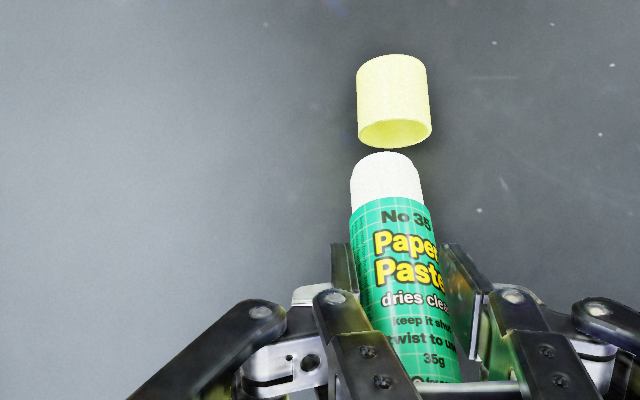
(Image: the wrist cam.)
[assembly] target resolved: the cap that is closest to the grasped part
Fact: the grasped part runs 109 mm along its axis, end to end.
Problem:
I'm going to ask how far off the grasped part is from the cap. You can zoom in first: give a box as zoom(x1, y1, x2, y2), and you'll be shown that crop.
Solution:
zoom(130, 30, 500, 400)
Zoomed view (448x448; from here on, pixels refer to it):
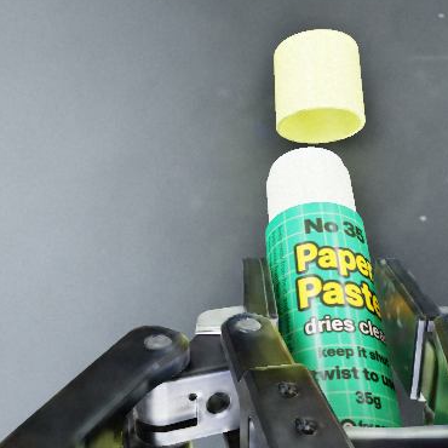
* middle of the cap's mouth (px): (320, 126)
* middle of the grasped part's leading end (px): (306, 172)
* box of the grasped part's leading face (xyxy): [269, 146, 343, 196]
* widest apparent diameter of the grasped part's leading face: 75 px
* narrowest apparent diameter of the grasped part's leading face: 49 px
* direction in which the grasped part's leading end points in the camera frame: [-0.01, -0.78, 0.62]
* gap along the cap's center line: 18 mm
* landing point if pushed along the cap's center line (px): (303, 122)

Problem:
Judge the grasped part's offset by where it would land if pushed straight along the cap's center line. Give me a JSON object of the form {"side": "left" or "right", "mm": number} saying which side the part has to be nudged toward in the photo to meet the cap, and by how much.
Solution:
{"side": "right", "mm": 6}

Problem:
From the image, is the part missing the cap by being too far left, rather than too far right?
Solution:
Yes

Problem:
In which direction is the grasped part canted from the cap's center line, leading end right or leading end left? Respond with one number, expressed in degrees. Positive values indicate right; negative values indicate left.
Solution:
-3

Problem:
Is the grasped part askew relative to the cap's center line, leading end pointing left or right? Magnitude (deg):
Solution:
3° left

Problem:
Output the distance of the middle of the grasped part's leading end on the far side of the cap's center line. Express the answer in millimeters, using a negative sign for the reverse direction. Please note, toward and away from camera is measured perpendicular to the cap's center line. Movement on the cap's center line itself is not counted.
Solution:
-4

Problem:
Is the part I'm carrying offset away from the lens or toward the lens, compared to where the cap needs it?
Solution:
It's offset toward the lens.

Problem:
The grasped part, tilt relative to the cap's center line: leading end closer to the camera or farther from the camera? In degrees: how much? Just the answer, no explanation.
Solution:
21° farther
